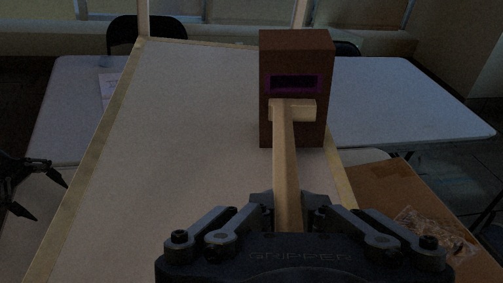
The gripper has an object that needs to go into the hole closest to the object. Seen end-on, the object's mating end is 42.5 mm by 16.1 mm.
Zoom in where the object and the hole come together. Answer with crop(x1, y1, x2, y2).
crop(130, 13, 400, 283)
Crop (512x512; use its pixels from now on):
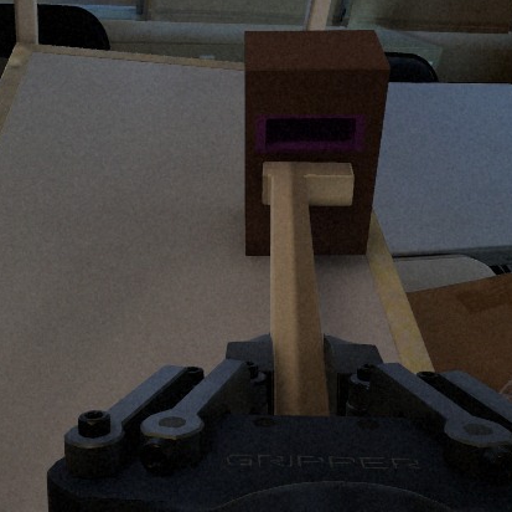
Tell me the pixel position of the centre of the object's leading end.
(306, 176)
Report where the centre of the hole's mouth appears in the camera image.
(310, 133)
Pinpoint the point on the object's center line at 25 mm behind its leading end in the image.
(308, 199)
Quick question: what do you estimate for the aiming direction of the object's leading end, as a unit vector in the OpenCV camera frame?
[0.05, -0.51, 0.86]
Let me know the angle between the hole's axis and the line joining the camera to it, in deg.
29
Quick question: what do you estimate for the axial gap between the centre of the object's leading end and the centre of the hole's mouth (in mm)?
10.5
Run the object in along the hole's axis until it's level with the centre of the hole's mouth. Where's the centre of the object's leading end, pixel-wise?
(304, 165)
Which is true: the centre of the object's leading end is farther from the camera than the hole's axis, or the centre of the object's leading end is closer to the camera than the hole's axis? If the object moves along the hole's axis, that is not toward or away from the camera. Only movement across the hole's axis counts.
Farther
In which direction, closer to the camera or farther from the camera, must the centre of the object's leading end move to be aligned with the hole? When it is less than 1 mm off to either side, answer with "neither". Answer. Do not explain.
Closer
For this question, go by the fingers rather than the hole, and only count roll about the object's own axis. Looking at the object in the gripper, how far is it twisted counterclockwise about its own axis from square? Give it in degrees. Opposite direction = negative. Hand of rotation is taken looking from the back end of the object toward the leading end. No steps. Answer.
0
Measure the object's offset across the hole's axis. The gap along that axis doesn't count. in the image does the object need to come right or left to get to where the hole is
right
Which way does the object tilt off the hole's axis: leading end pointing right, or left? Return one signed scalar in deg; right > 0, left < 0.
1
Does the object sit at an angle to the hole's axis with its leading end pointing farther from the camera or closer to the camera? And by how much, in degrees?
7° farther
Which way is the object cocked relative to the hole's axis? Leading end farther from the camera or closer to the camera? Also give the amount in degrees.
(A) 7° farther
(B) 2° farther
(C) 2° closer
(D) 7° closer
A
